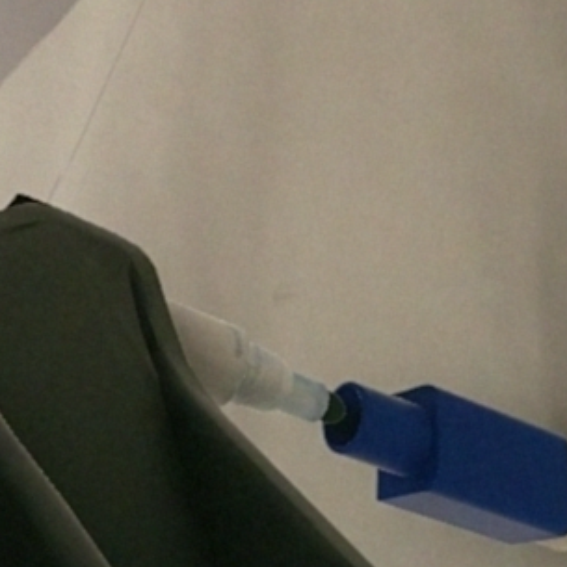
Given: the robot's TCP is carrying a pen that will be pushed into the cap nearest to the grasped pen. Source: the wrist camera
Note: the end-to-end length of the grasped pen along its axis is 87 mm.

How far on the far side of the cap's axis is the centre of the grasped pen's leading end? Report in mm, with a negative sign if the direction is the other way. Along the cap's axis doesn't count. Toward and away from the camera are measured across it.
-8
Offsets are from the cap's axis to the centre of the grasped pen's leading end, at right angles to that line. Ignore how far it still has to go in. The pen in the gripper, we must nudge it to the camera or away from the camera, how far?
Away from the camera, 8 mm.
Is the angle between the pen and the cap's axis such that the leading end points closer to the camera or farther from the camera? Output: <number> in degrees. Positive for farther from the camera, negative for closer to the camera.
-4.1
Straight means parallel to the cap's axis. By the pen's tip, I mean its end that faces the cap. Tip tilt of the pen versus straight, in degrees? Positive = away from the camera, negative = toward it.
-4.1°
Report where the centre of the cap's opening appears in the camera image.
(343, 416)
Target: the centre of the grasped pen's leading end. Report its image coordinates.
(342, 412)
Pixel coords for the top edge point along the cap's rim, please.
(350, 387)
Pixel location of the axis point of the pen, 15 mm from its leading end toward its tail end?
(233, 369)
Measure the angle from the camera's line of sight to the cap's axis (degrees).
54.7°
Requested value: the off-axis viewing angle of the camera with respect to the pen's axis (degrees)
58.8°
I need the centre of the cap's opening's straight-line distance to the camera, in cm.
15.8 cm
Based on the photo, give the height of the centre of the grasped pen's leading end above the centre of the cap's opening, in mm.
6 mm
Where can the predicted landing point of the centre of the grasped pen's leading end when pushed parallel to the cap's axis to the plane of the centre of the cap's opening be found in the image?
(382, 427)
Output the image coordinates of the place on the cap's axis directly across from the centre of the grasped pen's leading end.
(304, 402)
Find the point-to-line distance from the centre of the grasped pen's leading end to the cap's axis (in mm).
8 mm
